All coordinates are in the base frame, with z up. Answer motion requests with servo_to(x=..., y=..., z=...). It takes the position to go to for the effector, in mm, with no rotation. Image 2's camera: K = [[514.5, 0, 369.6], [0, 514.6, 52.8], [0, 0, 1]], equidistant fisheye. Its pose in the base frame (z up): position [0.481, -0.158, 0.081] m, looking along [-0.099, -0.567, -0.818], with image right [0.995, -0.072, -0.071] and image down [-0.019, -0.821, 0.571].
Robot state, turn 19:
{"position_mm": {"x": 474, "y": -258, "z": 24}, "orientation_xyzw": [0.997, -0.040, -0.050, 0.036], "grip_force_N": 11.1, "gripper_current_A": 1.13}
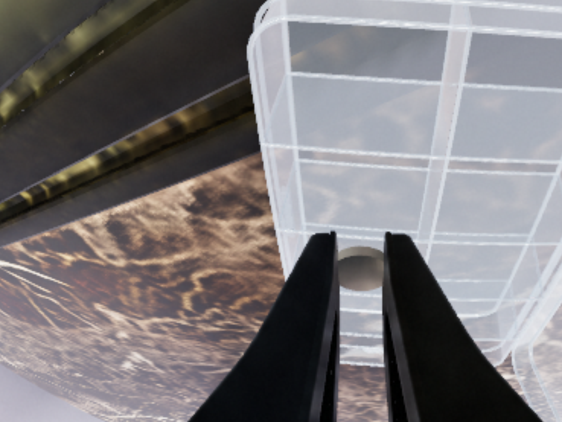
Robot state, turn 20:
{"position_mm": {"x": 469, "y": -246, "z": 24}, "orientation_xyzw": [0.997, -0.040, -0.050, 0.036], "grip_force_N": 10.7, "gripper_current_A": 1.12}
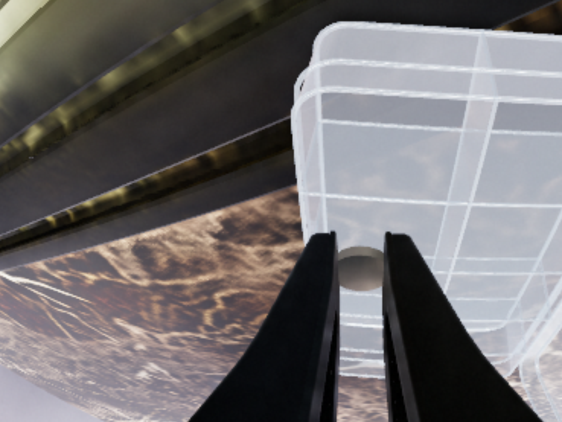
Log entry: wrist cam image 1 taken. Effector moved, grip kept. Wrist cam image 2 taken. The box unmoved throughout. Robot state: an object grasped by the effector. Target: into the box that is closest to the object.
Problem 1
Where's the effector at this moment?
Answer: {"x": 469, "y": -246, "z": 24}
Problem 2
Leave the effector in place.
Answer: servo_to(x=469, y=-246, z=24)
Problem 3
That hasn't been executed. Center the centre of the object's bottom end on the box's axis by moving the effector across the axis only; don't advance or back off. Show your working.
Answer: Now at {"x": 469, "y": -246, "z": 24}
Move by {"x": 2, "y": -19, "z": 0}
x: 469 + 2 = 471
y: -246 - 19 = -265
z: 24 + 0 = 24
Final answer: servo_to(x=471, y=-265, z=24)
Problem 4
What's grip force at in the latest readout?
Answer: 10.7 N
